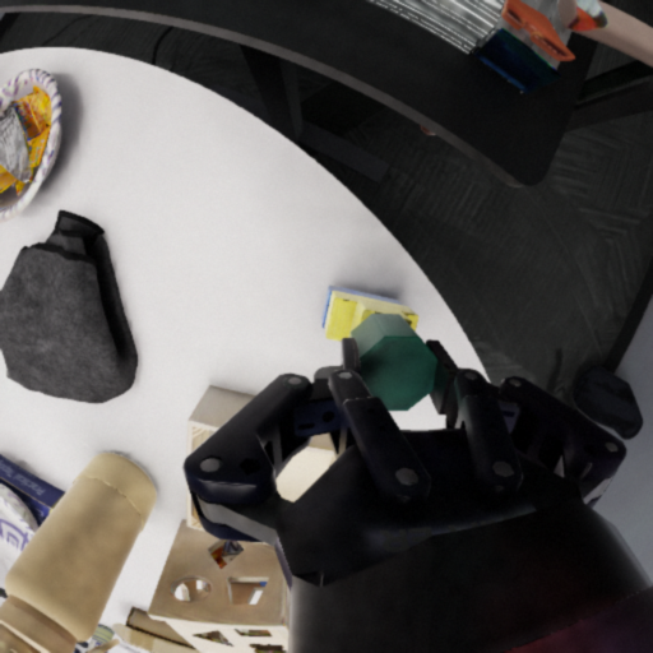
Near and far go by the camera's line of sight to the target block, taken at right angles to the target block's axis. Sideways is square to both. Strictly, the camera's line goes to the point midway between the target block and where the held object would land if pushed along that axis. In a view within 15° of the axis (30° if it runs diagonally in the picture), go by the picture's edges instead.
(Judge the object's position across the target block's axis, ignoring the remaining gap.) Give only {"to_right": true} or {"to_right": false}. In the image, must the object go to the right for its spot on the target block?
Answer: {"to_right": true}
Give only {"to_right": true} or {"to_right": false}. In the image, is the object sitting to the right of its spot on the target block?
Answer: {"to_right": false}
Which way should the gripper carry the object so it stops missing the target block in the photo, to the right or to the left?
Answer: It should carry it to the right.
